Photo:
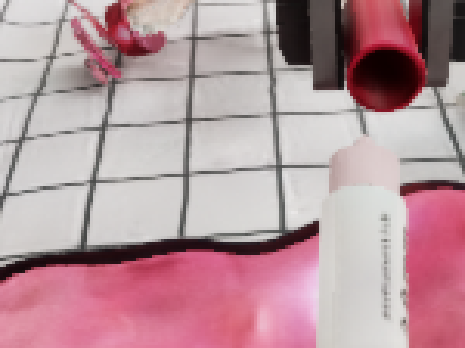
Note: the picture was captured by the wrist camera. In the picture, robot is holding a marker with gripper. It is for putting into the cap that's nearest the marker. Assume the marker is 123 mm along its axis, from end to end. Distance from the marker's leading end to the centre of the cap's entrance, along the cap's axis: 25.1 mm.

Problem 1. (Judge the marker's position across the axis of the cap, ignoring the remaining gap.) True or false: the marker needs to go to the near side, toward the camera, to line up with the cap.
False

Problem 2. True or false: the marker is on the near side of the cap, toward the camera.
True

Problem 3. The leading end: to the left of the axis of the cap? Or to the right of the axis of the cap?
Left

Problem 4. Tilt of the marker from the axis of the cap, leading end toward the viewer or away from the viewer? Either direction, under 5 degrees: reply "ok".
Toward

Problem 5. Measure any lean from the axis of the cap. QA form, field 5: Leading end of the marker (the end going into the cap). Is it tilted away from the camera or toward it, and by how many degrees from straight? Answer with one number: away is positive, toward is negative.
-24°

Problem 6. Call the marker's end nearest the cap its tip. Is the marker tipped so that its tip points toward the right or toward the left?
Its tip points toward the right.
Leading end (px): (364, 136)
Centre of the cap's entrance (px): (385, 78)
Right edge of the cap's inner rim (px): (419, 73)
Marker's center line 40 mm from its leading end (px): (362, 332)
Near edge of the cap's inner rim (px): (380, 48)
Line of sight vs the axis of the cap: 27 degrees
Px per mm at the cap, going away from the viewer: 4.3
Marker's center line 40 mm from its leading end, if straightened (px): (382, 264)
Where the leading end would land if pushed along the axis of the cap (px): (355, 77)
